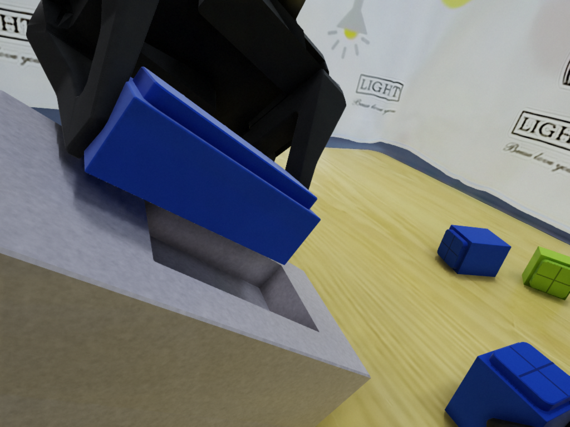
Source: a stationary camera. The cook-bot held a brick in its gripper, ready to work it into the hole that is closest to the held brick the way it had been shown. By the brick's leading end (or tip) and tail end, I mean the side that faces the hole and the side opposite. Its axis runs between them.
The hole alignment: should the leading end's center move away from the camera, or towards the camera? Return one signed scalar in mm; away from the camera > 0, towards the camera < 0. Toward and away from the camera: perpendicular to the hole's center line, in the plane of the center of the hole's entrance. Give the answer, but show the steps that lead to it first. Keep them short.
Leading end at x=191, y=202, hole at x=237, y=263
Gap along the axis ≈ 7.7 mm
Pushed straight in, it lands at x=175, y=220
Its miss has a component of 8.4 px towards the camera
Scale that way ≈ 1.16 px/mm
Offset = 8.4 / 1.16 = 7.2 mm
Answer: +7.2
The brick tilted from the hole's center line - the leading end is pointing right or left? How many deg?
6 deg right
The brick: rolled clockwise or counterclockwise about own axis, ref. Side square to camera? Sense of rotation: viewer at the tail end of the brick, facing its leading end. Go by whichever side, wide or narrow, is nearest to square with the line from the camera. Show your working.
Across its leading end, its midline runs from x=83, y=146 to x=265, y=239
Square to the camera, that would run from x=95, y=136 to x=275, y=259
So it's rolled about 27° counterclockwise
Answer: Counterclockwise
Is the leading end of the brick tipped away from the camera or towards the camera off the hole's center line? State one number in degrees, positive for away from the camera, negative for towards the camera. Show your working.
If it were straight, the brick would be seen about 72° from end-on
It's seen about 75° from end-on
Its tail end leans 75 - 72 = 3° away from the camera, so its leading end points towards the camera
Answer: -3
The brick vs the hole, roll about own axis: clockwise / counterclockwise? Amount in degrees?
1 deg counterclockwise
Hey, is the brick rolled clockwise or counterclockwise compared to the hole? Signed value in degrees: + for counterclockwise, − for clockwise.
+1
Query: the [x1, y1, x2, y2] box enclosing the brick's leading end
[82, 127, 284, 265]
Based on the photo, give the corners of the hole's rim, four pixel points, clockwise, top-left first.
x=141, y=185, x=281, y=265, x=319, y=332, x=153, y=261
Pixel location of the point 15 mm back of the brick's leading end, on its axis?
x=220, y=162
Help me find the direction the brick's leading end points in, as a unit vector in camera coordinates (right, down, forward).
[-0.61, 0.78, 0.13]
